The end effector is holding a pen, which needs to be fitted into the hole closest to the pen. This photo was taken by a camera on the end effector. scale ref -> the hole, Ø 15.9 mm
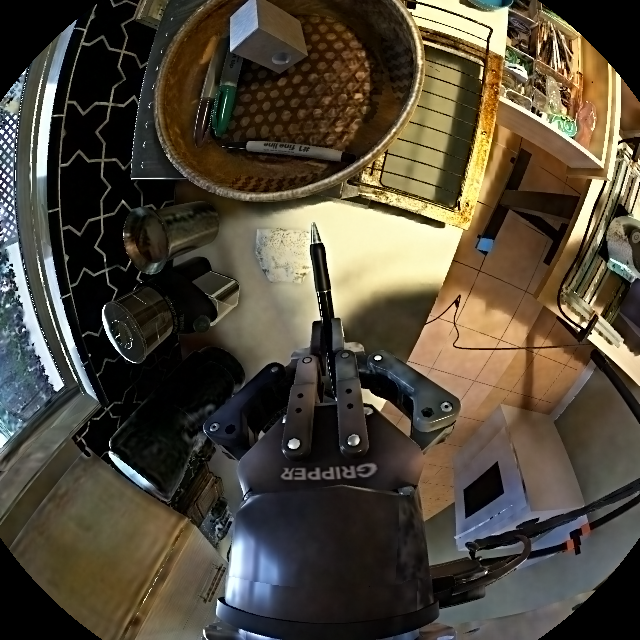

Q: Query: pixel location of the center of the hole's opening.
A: (281, 58)
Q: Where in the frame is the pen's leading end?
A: (313, 222)
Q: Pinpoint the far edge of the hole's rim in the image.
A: (282, 64)
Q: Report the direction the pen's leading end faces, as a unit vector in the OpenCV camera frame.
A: [-0.15, -0.95, -0.26]
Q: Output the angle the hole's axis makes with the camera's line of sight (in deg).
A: 44°
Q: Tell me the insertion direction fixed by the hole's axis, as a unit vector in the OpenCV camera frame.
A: [-0.15, -0.97, -0.18]
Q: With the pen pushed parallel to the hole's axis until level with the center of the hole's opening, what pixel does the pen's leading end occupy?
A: (287, 60)
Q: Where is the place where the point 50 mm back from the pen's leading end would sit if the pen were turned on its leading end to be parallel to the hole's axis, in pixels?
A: (323, 293)
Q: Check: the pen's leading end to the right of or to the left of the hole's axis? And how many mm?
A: right, 4.6 mm
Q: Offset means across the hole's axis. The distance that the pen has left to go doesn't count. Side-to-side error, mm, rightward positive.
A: 4.6 mm
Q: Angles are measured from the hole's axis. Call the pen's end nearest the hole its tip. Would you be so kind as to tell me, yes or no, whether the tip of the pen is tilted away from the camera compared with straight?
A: No
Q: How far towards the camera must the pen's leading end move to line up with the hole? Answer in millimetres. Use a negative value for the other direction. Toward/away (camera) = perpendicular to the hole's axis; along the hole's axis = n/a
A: 3.4
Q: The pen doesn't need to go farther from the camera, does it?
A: No, it doesn't.
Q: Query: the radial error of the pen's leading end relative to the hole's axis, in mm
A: 5.7 mm
